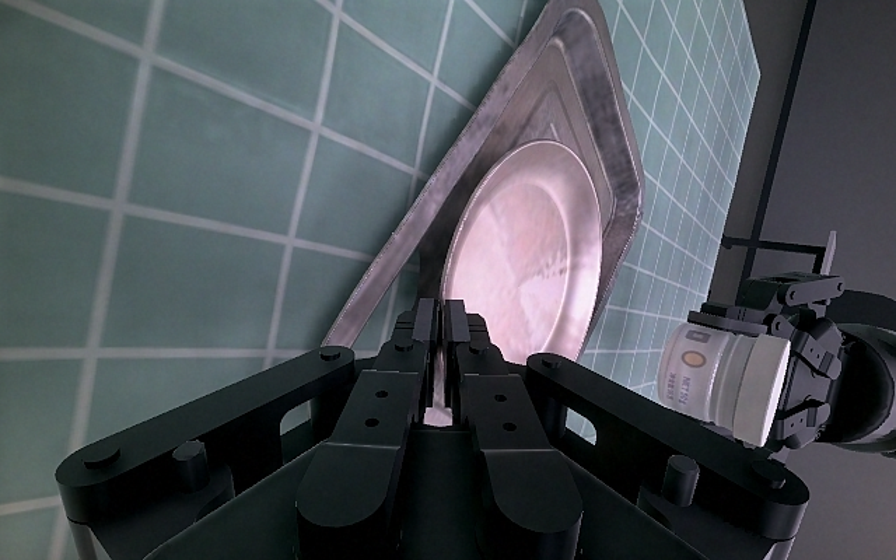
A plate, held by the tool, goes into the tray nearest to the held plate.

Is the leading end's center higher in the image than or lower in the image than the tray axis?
Lower

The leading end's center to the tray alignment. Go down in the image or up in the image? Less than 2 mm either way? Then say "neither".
Up

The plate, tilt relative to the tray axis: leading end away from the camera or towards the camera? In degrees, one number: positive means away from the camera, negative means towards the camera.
-1

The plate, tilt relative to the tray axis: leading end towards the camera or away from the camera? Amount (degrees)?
Towards, 1°

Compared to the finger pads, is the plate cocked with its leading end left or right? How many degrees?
Left, 47°

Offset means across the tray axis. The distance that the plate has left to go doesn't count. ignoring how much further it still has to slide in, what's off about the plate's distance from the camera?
it's too close

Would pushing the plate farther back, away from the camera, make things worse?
No

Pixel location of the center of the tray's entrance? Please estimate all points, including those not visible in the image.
(539, 270)

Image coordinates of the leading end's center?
(517, 286)

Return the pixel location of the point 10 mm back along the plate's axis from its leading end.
(534, 290)

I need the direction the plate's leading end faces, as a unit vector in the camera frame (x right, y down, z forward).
[-0.74, -0.18, 0.65]

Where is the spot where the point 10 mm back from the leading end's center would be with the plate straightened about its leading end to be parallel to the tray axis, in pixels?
(534, 291)

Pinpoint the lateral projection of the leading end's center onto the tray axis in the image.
(545, 271)

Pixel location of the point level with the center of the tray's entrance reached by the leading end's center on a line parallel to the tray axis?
(511, 285)
